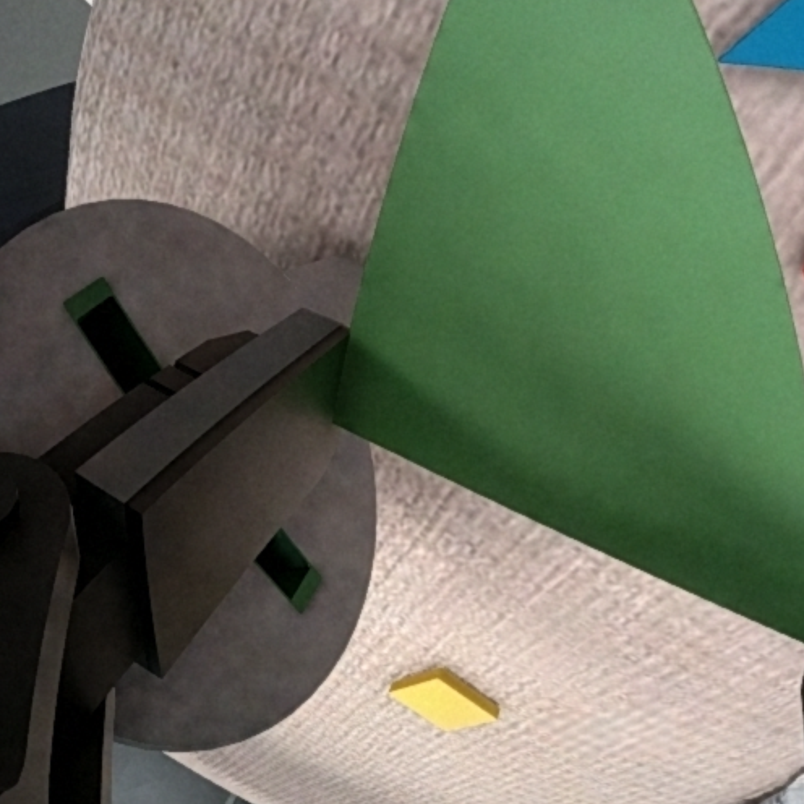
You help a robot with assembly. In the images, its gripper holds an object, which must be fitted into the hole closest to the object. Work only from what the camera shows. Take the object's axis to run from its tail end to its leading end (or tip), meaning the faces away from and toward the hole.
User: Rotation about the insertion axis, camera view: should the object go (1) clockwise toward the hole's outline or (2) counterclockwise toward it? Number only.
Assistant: 2

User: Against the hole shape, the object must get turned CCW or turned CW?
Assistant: CCW

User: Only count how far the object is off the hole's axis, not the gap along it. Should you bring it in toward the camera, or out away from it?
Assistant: Out away from it
